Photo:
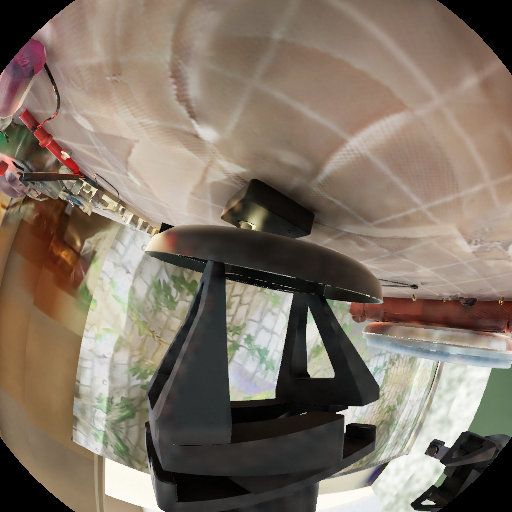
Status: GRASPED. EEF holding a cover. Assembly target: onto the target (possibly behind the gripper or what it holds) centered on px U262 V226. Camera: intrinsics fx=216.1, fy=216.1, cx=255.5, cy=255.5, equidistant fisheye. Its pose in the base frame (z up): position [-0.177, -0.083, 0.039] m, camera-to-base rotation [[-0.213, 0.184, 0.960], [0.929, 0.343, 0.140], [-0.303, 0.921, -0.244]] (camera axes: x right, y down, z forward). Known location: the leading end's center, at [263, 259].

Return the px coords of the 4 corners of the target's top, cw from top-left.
[218, 218], [245, 196], [313, 235], [272, 245]
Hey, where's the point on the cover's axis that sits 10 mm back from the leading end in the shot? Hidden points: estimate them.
[259, 276]
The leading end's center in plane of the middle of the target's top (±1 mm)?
No
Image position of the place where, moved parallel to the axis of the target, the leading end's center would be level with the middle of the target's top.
[274, 224]
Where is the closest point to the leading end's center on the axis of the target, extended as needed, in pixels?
[251, 258]
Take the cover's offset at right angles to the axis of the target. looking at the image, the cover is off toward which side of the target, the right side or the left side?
the right side
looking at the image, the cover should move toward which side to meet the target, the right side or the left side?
the left side
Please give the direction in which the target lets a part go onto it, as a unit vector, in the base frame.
[0.00, 0.00, -1.00]
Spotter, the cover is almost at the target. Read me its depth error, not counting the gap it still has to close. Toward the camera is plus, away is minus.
+8 mm
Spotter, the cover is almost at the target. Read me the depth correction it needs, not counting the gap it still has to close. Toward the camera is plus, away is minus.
-8 mm
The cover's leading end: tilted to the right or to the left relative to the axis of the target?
Left
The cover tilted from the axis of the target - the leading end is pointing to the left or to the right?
Left
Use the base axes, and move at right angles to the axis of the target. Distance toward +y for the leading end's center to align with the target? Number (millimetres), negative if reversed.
-5
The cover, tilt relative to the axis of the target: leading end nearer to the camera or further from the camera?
Nearer
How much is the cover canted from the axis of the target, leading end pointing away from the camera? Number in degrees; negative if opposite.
-4
